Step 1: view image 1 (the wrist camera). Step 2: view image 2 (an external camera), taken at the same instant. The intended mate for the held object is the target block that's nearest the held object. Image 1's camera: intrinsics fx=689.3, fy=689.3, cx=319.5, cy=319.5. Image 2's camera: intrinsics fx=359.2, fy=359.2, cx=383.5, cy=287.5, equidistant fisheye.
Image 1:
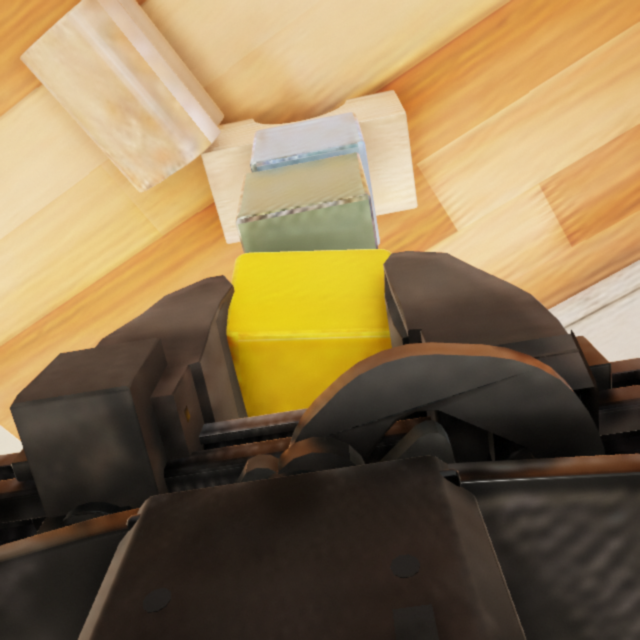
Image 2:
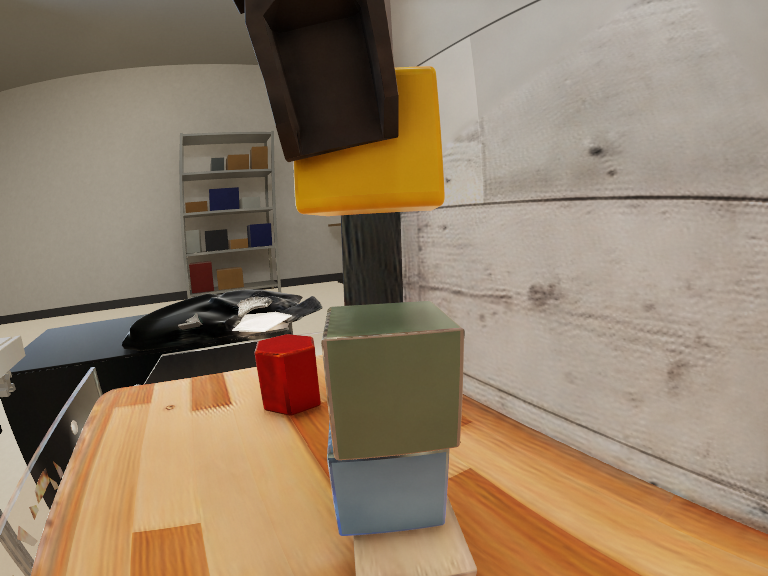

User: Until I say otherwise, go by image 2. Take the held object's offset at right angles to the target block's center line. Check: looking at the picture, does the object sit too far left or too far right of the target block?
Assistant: Too far left
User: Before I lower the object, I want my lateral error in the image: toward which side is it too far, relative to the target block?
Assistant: The left.
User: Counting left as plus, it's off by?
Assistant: 1.7 mm
